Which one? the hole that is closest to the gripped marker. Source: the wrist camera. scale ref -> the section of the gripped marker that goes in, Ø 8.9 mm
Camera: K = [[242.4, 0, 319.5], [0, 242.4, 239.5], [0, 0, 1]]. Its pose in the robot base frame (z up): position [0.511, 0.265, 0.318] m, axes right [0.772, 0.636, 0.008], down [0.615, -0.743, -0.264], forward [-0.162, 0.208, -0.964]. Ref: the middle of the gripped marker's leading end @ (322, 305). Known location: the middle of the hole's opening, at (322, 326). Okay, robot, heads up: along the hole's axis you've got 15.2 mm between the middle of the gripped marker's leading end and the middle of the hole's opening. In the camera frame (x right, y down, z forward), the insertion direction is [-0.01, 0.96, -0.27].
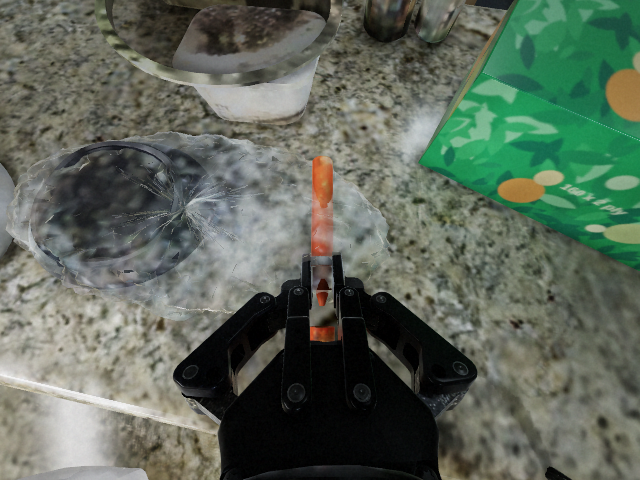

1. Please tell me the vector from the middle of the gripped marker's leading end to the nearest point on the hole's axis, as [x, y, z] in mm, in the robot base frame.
[0.3, 0.2, -8.0]
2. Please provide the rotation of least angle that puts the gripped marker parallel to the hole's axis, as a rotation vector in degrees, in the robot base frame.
[-4, -3, 0]
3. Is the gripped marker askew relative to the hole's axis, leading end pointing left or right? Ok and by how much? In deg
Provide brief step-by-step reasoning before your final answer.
Leading end at (322, 305)
50 mm back along its center line: (322, 239)
If it were straight, that would be at (322, 240)
The difference has a component of 0.4 px left
At about 1.28 px/mm, that's 0.4 / 1.28 = 0.3 mm
Its back end leans asin(0.3 / 50) = 0° that way
Answer: 0°
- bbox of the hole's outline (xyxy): [315, 326, 329, 327]
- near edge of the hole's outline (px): (322, 327)
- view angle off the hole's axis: 86°
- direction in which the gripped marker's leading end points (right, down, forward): [0.00, 0.98, -0.18]
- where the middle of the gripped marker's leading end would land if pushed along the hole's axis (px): (321, 327)
